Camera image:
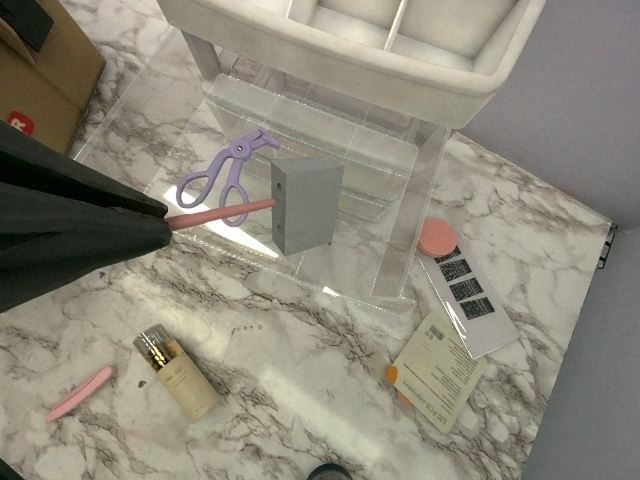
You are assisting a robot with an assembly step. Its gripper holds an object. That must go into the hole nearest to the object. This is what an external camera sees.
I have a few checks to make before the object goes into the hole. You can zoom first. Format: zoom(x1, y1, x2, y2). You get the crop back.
zoom(230, 150, 330, 250)
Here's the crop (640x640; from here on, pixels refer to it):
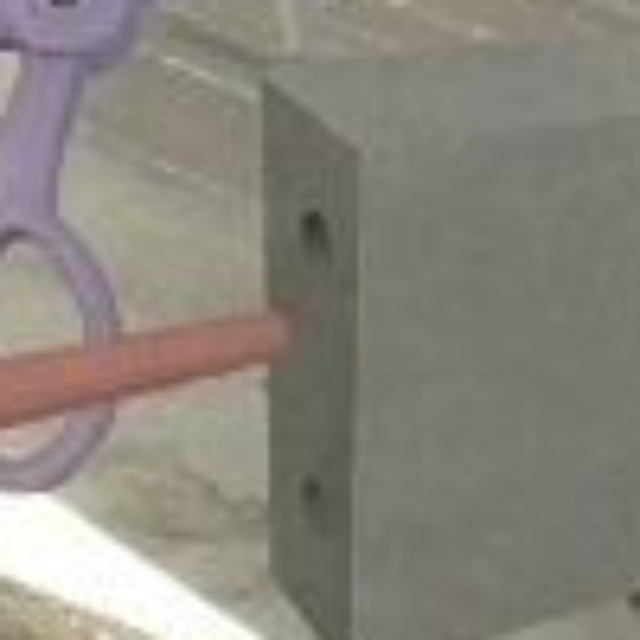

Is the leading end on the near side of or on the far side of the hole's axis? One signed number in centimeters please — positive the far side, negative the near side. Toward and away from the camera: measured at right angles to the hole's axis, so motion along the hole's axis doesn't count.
-0.10

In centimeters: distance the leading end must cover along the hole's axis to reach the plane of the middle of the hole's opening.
0.53 cm

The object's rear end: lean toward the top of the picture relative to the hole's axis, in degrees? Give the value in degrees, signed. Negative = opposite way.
-1

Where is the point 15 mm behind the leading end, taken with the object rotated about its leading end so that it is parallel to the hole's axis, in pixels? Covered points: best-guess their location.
(123,363)

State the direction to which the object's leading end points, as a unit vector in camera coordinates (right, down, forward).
[0.83, -0.28, 0.49]

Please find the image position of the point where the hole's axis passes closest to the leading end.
(264,255)

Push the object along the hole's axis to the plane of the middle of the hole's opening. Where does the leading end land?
(337,322)

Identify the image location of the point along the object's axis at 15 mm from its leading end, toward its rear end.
(124,366)

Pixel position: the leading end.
(284,332)

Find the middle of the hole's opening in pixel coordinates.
(317,246)
